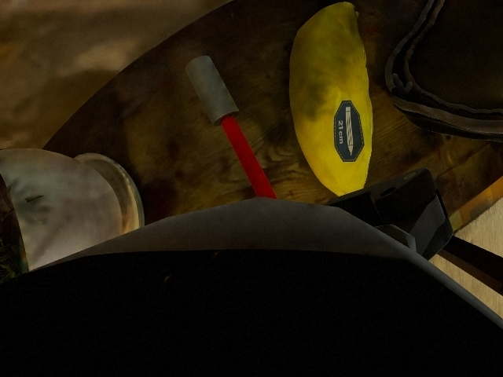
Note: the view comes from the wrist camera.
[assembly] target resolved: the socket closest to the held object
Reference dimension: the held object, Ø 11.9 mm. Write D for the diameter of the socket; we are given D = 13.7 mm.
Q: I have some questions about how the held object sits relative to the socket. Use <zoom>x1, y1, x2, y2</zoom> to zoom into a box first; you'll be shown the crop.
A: <zoom>180, 90, 280, 190</zoom>
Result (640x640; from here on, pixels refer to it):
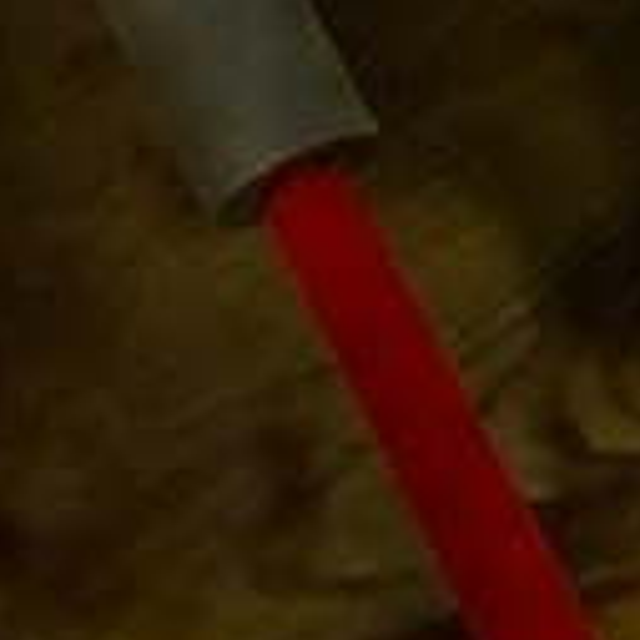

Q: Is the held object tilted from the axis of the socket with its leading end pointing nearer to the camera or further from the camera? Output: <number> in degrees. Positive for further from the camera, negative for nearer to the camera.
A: 20.8

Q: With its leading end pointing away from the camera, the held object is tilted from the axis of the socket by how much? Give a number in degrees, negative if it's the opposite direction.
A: 20.8

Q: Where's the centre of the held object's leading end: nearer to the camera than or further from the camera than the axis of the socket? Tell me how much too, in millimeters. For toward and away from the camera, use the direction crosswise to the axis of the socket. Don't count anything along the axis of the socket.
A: Unclear from this view: probably between 6 mm nearer and 4 mm further. I'd look again from closer, or from another side.

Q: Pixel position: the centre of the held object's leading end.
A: [302, 189]

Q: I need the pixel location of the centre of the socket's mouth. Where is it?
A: [297, 183]

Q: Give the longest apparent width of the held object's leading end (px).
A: 87

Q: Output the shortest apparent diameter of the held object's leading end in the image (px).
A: 51

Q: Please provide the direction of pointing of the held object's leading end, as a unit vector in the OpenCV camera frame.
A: [-0.42, -0.84, 0.34]

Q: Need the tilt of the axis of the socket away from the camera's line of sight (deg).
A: 73.8

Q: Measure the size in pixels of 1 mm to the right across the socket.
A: 7.6

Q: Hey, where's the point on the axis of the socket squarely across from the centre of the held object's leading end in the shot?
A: [305, 198]

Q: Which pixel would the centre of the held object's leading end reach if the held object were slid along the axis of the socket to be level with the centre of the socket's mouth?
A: [294, 173]
